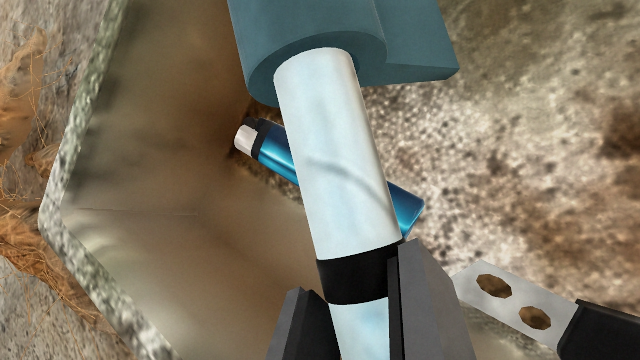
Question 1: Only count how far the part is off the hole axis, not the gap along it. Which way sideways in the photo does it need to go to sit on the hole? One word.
right
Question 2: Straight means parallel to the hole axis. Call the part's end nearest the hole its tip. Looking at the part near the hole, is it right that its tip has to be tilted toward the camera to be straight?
No
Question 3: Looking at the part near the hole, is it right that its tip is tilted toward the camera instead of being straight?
Yes
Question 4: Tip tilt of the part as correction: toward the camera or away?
As correction, the tip should be tilted 2° away from the camera.
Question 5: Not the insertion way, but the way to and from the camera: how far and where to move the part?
6 mm farther from the camera
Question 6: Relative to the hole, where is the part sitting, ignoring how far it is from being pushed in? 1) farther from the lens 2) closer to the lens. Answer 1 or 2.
2
